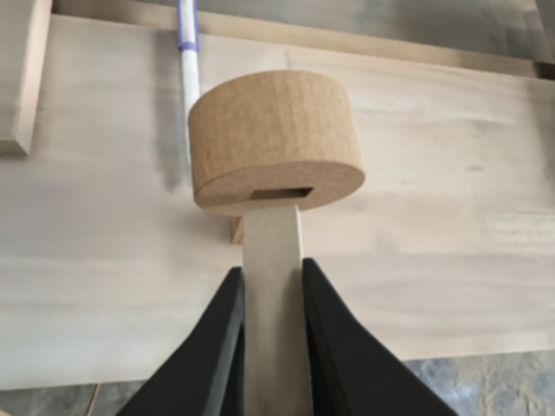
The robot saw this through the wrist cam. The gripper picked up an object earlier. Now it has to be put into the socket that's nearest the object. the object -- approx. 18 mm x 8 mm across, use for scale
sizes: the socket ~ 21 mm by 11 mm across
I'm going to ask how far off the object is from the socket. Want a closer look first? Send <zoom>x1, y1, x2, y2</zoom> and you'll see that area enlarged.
<zoom>140, 130, 410, 400</zoom>
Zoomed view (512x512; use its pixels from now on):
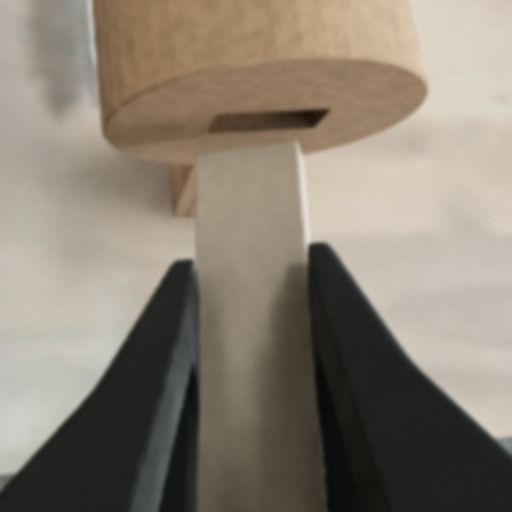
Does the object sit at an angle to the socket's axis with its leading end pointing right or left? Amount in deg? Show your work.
Leading end at (250, 157)
50 mm back along its center line: (263, 459)
If it were straight, that would be at (290, 458)
The difference has a component of 23.3 px left
At about 6.64 px/mm, that's 23.3 / 6.64 = 3.5 mm
Its rear end leans asin(3.5 / 50) = 4° that way, so its leading end points right
Answer: Right, 4°
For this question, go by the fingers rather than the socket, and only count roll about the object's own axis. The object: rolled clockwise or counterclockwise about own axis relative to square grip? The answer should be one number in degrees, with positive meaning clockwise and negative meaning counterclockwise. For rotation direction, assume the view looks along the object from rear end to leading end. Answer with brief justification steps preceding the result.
Across its leading end, its midline runs from (201, 164) to (300, 150)
Square in the fingers, that would run from (199, 160) to (301, 155)
So it's rolled about 10° counterclockwise
Answer: -10
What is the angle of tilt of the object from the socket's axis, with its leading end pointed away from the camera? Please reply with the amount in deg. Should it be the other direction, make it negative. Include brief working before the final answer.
If it were straight, the object would be seen about 75° from end-on
It's seen about 59° from end-on
Its rear end leans 75 - 59 = 16° toward the camera, so its leading end points away from the camera
Answer: 16
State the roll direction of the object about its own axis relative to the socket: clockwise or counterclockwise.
Counterclockwise
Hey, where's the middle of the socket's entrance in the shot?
(267, 121)
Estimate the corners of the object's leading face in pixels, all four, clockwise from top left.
(195, 153), (297, 139), (304, 162), (206, 175)
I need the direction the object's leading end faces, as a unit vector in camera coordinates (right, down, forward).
[-0.05, -0.85, 0.52]
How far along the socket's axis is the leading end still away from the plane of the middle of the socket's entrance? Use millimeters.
6.4 mm
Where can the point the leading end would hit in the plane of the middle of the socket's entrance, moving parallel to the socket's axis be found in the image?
(245, 123)
